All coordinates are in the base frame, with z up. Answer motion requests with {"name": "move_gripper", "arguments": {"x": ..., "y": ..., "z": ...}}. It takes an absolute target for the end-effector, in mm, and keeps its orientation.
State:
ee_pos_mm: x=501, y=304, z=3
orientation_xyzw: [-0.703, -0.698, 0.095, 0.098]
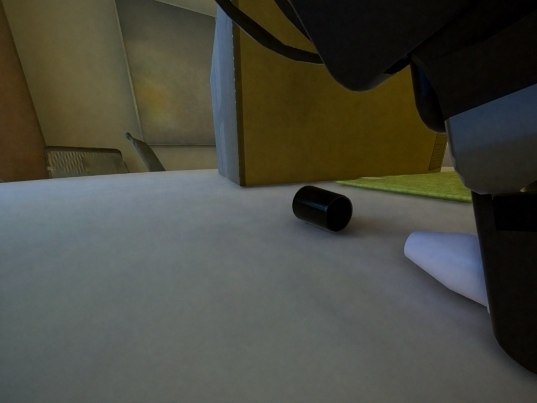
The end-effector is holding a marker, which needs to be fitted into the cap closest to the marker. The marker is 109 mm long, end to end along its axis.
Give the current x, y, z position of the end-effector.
x=501, y=304, z=3
